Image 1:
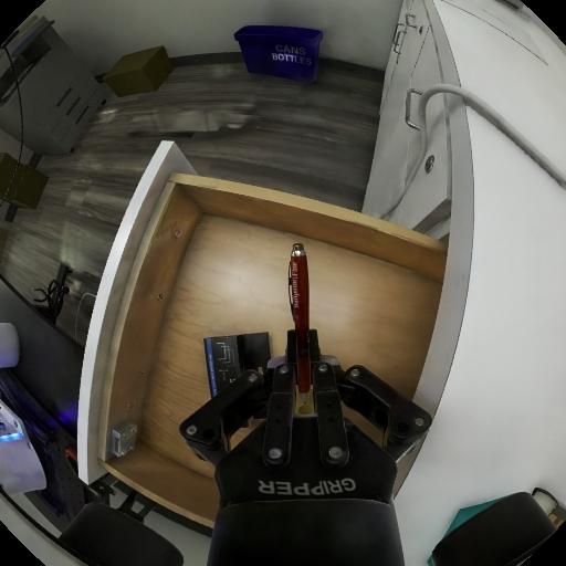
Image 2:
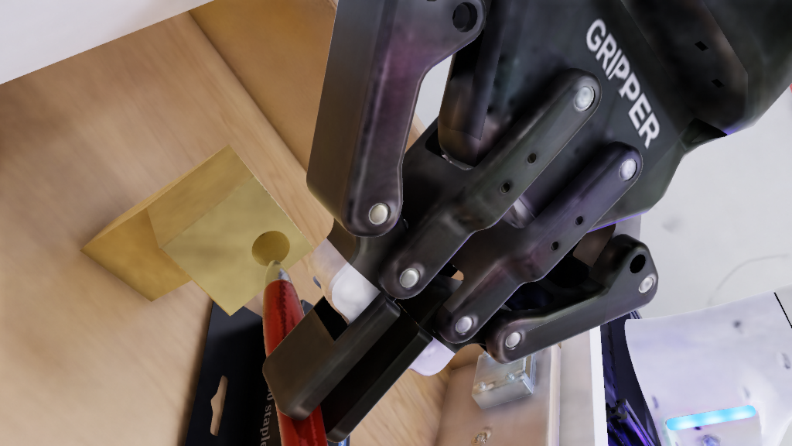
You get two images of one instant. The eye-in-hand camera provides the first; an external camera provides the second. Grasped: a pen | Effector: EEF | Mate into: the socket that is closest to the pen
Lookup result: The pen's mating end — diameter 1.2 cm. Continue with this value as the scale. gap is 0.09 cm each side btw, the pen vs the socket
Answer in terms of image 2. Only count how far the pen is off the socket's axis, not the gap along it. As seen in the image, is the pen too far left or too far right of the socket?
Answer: Too far left

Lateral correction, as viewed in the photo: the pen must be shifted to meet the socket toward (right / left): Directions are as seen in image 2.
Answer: Right

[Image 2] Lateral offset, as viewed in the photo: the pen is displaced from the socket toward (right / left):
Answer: Left

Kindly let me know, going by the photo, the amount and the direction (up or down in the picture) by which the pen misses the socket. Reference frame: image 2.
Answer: Down, 1.5 mm

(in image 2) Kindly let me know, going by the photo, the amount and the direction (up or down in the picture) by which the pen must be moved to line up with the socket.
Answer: Up, 1.5 mm

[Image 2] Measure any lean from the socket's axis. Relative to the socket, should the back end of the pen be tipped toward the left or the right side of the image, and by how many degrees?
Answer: Toward the right side, 11 degrees

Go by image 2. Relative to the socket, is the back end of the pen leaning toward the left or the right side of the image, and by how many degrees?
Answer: Toward the left side, 11 degrees

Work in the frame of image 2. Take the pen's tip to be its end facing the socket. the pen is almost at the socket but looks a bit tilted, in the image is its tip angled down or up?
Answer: its tip is angled up.

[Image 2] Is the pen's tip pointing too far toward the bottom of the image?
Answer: No

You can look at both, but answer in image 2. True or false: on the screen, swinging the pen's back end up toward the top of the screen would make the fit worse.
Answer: False
